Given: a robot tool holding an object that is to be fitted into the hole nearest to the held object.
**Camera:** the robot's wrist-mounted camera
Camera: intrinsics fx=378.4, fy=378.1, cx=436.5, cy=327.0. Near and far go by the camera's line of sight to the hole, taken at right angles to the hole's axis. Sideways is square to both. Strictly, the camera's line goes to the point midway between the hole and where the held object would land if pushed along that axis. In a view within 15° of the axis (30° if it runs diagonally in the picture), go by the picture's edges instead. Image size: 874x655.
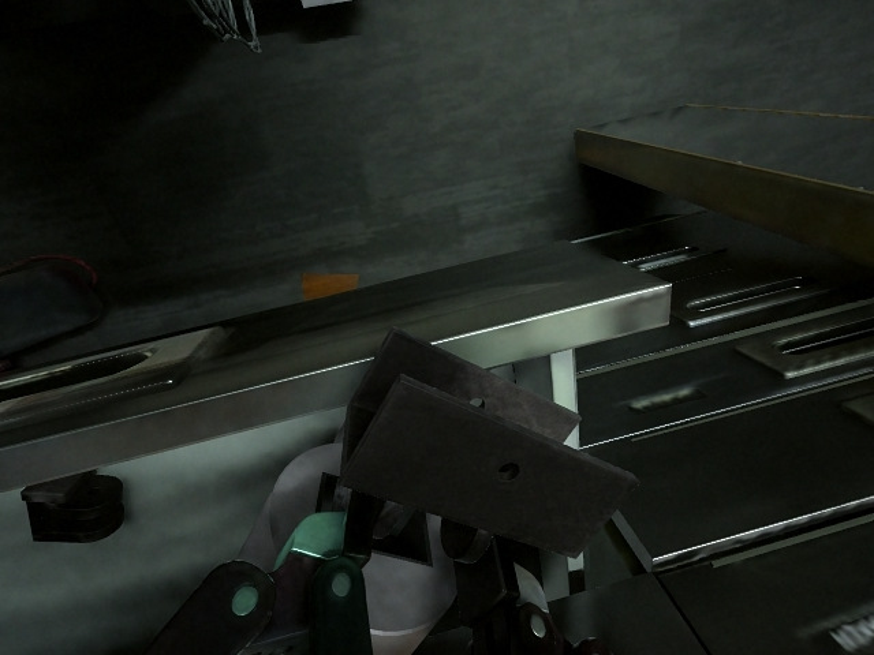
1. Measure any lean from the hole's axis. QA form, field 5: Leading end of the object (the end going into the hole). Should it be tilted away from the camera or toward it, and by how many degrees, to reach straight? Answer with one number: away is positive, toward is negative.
3.3°
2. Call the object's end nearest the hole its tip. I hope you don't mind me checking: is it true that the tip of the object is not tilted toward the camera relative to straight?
No
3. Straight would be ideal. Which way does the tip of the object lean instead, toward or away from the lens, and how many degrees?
Toward the lens, 3.3°
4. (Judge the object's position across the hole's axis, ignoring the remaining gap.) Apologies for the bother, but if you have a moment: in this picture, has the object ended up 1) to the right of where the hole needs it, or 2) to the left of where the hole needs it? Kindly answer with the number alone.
1
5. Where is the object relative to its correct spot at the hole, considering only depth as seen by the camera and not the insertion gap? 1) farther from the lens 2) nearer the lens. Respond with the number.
2
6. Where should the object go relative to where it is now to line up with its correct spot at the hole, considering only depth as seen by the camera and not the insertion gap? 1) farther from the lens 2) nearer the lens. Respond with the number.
1
